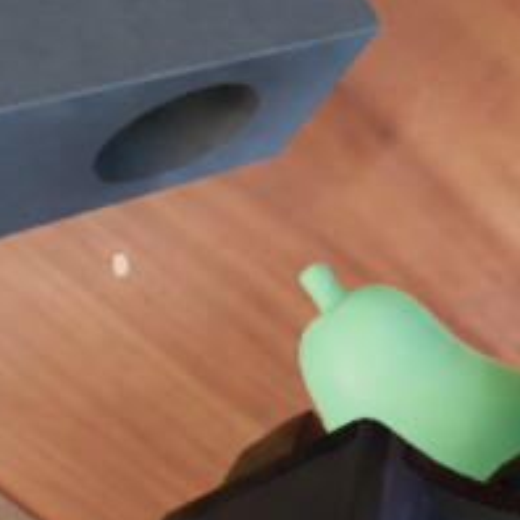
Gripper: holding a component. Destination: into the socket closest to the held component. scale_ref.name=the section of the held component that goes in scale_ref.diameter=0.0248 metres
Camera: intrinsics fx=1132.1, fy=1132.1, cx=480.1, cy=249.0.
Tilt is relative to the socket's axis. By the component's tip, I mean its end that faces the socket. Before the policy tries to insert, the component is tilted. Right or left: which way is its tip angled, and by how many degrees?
Left, 6 degrees
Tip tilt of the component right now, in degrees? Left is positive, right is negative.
+6°
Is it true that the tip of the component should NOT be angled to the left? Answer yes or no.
yes
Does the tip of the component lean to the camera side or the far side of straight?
It leans to the camera side, by 5°.
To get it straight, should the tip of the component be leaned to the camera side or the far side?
Lean it 5° to the far side.
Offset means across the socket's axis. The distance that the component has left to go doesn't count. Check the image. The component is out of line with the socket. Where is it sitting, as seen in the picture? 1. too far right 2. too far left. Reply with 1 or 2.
1
